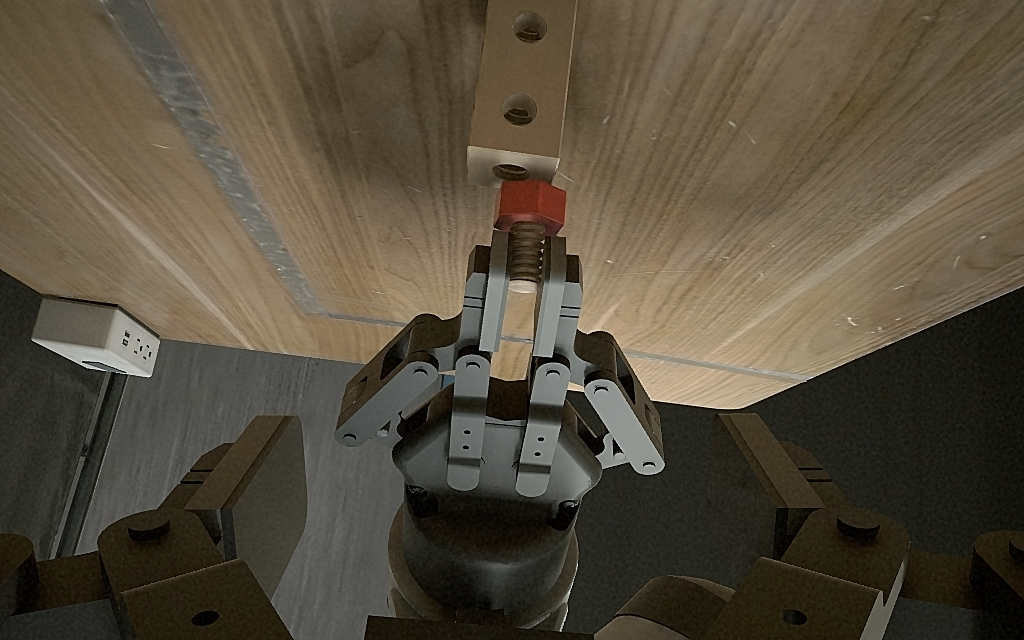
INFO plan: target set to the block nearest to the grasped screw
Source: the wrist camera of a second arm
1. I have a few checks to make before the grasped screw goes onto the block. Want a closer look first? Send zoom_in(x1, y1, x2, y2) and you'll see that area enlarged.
zoom_in(400, 130, 650, 380)
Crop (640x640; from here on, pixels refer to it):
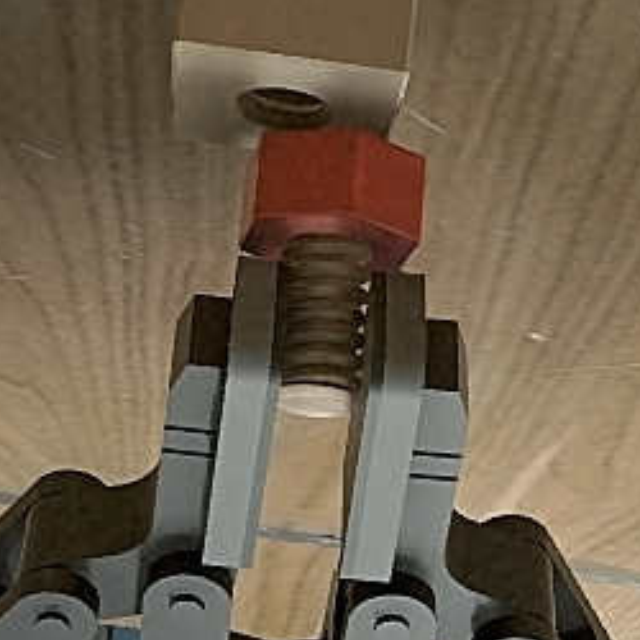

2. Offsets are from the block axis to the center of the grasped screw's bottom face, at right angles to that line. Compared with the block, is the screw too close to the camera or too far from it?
Too far

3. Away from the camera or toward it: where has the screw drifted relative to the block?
Away from it

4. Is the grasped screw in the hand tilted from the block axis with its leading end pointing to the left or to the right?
left

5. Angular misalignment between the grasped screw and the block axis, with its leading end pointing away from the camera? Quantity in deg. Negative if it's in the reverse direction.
-1

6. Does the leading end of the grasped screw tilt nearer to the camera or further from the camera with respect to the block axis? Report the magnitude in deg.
nearer, 1°

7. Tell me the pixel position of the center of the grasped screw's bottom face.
(335, 161)

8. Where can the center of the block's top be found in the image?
(283, 109)

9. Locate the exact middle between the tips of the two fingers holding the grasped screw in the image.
(323, 351)

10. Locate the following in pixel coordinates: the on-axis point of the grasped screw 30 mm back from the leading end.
(316, 377)

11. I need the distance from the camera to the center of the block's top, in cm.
29.5 cm

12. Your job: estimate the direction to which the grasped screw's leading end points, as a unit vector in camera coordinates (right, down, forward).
[0.09, -0.97, 0.24]

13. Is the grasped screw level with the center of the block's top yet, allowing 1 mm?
no

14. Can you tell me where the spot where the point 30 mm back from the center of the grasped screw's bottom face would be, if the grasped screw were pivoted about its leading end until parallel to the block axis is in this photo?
(310, 375)

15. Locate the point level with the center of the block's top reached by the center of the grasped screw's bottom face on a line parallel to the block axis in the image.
(338, 131)
